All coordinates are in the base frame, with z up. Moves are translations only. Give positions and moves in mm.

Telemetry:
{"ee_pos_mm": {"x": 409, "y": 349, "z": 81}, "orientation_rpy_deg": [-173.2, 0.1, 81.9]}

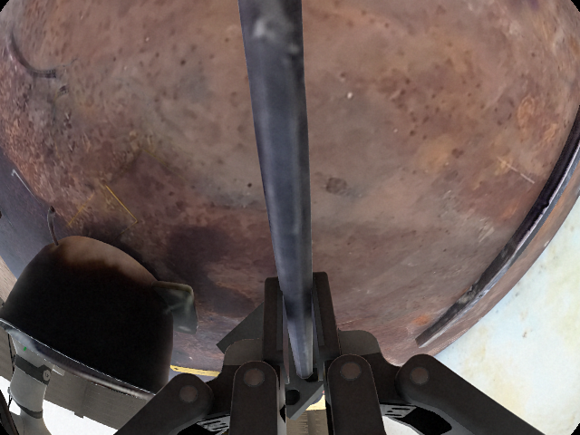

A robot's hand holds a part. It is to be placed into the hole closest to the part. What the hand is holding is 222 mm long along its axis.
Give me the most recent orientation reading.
[-173.2, 0.1, 81.9]
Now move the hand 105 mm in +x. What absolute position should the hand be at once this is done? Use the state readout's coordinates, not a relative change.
{"x": 514, "y": 349, "z": 81}
